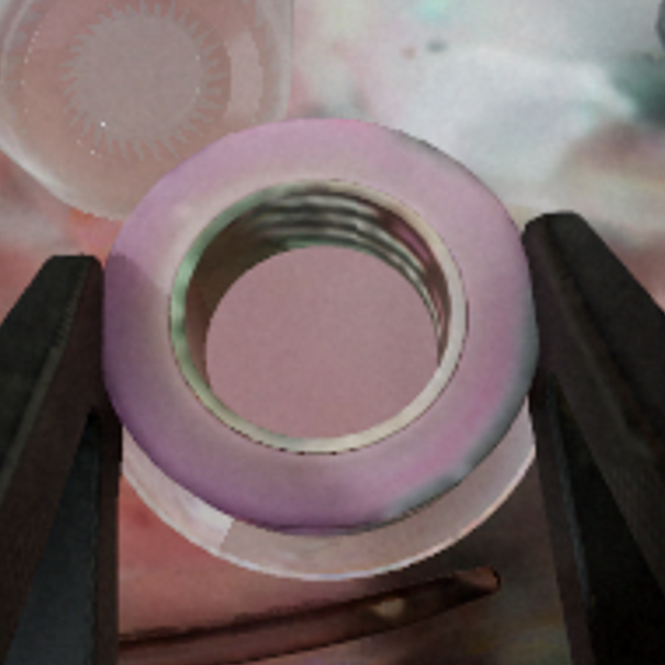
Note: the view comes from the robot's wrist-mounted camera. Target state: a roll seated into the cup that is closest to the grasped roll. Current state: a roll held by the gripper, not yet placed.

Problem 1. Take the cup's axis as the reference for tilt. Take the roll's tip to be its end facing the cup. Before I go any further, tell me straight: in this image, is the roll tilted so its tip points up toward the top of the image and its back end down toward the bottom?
No

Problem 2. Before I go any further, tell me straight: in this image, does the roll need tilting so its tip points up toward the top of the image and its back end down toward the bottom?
Yes

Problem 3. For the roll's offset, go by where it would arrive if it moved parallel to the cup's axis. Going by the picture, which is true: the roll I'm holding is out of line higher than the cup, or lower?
higher

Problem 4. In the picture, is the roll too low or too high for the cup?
It's too high in the picture.
